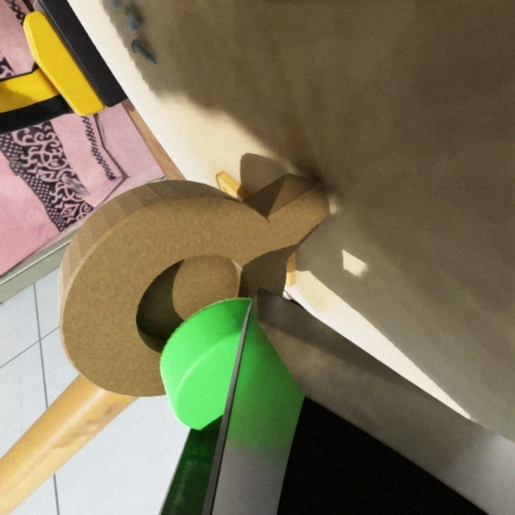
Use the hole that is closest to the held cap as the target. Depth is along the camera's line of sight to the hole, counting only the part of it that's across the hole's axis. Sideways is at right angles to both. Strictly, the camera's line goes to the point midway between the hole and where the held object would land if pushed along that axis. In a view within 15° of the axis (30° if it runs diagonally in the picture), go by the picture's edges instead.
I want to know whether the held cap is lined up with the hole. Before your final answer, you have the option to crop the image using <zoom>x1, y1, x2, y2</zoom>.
<zoom>50, 210, 280, 440</zoom>
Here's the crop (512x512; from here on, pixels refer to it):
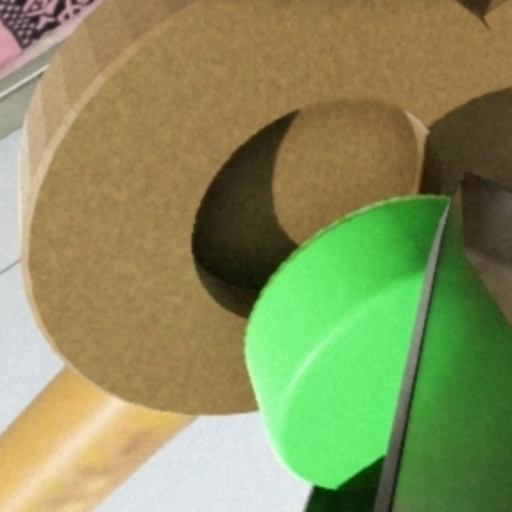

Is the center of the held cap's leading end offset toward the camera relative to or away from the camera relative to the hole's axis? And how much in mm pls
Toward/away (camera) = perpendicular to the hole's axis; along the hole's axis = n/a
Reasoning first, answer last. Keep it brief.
Leading end at (386, 308), hole at (330, 216)
Gap along the axis ≈ 13.7 mm
Pushed straight in, it lands at (341, 243)
Its miss has a component of 27.9 px away from the camera
Scale that way ≈ 5.42 px/mm
Offset = 27.9 / 5.42 = 5.1 mm
=> away, 5.1 mm

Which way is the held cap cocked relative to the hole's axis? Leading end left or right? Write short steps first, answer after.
Leading end at (386, 308)
10 mm back along its center line: (420, 373)
If it were straight, that would be at (428, 368)
The difference has a component of 9.0 px left
At about 9.61 px/mm, that's 9.0 / 9.61 = 0.9 mm
Its tail end leans asin(0.9 / 10) = 5° that way, so its leading end points right
=> right
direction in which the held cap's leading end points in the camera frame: [-0.47, -0.46, 0.76]
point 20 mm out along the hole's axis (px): (402, 316)
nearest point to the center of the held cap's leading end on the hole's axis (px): (376, 280)
